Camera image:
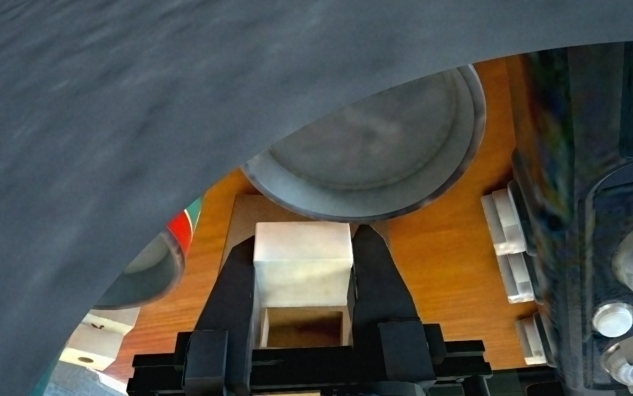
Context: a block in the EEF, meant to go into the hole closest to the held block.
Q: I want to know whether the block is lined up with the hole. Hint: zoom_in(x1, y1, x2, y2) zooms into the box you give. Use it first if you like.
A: zoom_in(190, 196, 390, 396)
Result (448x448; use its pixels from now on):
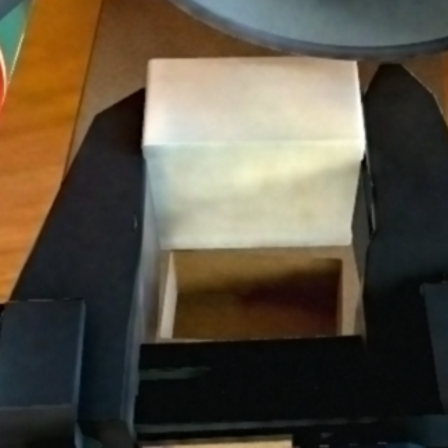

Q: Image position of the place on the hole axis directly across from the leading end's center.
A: (253, 236)

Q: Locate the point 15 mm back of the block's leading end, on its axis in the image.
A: (253, 154)

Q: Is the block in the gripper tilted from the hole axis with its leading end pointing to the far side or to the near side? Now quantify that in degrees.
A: 1° to the near side

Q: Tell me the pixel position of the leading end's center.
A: (254, 205)

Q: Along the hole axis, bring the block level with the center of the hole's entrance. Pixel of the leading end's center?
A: (254, 267)

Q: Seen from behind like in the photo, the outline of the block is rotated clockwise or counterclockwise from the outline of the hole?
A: counterclockwise

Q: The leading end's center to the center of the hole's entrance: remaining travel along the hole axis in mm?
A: 23 mm

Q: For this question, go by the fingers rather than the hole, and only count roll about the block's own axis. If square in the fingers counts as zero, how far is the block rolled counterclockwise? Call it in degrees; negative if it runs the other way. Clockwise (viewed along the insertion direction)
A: -1

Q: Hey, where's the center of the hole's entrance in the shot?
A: (253, 297)

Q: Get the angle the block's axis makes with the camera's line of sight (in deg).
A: 30

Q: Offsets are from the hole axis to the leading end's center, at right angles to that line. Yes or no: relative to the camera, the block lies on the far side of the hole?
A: Yes

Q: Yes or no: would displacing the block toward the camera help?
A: Yes

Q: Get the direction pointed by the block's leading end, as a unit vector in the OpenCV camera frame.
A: [-0.02, 0.67, 0.74]

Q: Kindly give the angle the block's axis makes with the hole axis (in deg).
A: 1
